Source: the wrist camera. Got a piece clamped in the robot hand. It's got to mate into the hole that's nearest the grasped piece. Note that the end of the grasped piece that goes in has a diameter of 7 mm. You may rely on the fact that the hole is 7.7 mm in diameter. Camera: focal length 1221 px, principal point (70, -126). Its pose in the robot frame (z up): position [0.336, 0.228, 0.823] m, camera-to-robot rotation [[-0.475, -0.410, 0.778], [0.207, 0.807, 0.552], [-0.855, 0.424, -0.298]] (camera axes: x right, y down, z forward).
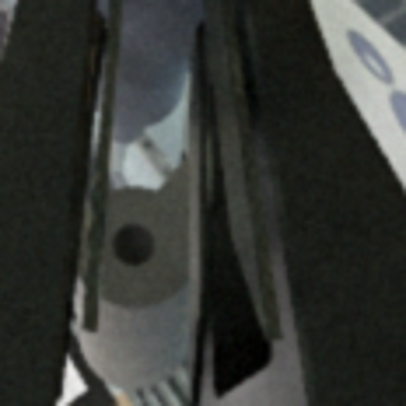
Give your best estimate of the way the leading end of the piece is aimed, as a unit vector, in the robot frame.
[0.45, 0.89, 0.01]
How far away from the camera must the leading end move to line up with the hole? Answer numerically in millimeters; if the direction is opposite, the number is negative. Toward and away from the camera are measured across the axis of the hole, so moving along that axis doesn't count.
+1.8
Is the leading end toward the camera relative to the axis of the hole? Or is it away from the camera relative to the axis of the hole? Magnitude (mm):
toward, 1.8 mm
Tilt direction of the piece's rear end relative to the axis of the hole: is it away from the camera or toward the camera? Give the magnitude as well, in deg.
toward, 7 degrees
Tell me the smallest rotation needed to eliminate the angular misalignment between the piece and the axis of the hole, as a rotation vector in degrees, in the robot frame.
[0, 0, 8]
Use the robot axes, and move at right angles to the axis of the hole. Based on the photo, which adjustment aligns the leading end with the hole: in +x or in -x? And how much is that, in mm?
-x, 0.1 mm
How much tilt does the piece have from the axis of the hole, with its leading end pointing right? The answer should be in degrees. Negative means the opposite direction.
-5
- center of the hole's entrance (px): (133, 244)
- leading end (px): (114, 171)
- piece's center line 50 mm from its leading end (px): (142, 37)
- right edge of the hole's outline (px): (154, 244)
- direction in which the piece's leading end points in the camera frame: [-0.04, 0.54, 0.84]
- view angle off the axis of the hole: 22 degrees
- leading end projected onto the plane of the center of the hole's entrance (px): (117, 254)
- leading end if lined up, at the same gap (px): (133, 160)
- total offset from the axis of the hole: 3.5 mm
